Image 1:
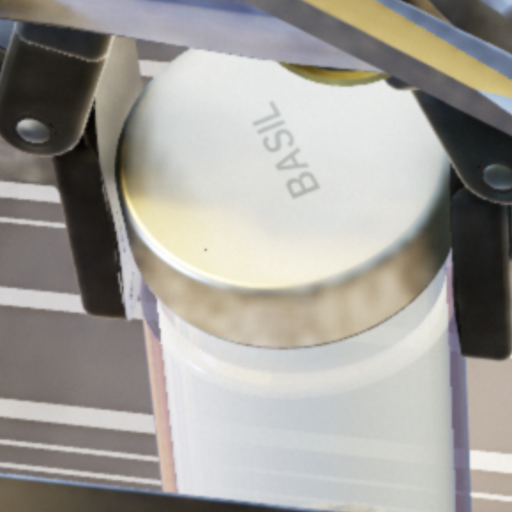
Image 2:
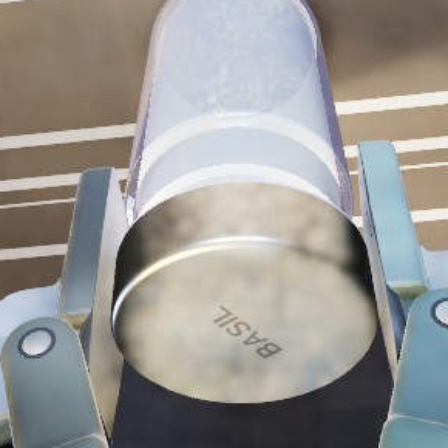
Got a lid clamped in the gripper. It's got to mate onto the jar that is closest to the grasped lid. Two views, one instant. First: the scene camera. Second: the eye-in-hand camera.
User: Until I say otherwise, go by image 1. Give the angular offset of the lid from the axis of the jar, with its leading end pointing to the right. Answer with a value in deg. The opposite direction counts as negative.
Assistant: 3
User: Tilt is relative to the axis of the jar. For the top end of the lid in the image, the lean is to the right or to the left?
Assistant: left
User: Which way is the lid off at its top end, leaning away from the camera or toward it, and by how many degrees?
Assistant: Toward the camera, 11°
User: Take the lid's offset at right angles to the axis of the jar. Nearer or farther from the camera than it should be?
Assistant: nearer
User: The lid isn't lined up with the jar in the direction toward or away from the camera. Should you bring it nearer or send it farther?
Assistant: Farther
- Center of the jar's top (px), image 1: (299,269)
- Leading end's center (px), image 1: (293,210)
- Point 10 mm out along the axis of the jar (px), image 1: (295,215)
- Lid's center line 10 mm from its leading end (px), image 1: (286,167)
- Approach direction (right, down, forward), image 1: [0.09, 0.73, 0.68]
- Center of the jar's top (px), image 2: (238,216)
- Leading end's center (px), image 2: (241,266)
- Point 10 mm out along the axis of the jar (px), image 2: (239,249)
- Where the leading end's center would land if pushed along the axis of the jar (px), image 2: (240,223)
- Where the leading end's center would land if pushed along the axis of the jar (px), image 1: (298,278)
